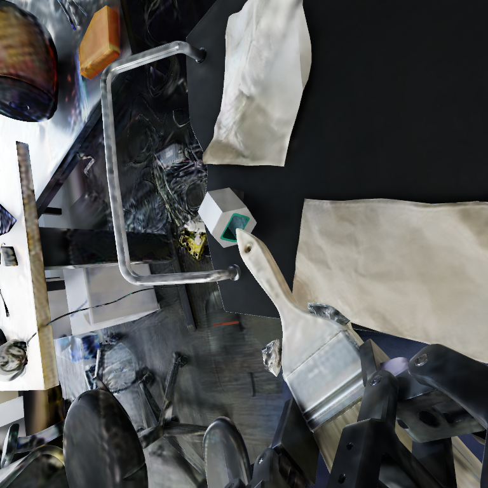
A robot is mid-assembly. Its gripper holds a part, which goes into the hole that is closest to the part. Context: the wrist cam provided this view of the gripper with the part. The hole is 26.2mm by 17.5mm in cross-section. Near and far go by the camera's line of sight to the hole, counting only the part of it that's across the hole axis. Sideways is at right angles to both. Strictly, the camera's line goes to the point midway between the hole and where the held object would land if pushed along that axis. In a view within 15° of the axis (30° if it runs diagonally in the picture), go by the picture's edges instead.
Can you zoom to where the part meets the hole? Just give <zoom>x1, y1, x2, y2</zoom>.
<zoom>200, 180, 320, 300</zoom>
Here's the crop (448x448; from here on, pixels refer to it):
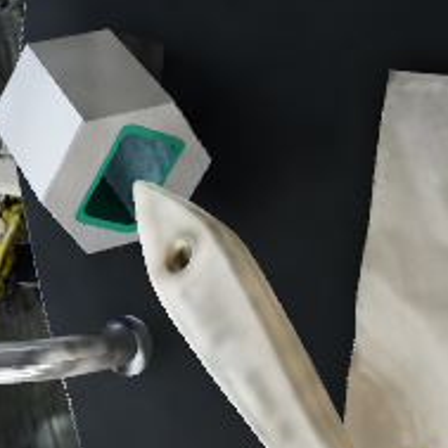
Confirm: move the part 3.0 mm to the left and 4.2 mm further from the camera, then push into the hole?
Not yet. Tilt the part's back end 3° to the right, pivoting on its leading end. Roll it 10° anticlockwise, as seen from its back end. Then make that move, and push it straight in.
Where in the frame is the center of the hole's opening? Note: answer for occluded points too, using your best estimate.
[129, 180]
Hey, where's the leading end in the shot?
[150, 189]
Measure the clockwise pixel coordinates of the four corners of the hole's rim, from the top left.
[126, 130], [179, 147], [133, 227], [80, 214]
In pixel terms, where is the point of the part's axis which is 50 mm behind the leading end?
[236, 323]
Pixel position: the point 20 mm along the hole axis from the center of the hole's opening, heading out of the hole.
[161, 223]
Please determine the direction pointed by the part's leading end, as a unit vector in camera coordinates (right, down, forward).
[-0.38, -0.61, 0.69]
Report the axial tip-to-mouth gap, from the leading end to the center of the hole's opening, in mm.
12.1 mm
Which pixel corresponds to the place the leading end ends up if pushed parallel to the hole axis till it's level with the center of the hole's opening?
[131, 164]
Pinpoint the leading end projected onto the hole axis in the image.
[148, 206]
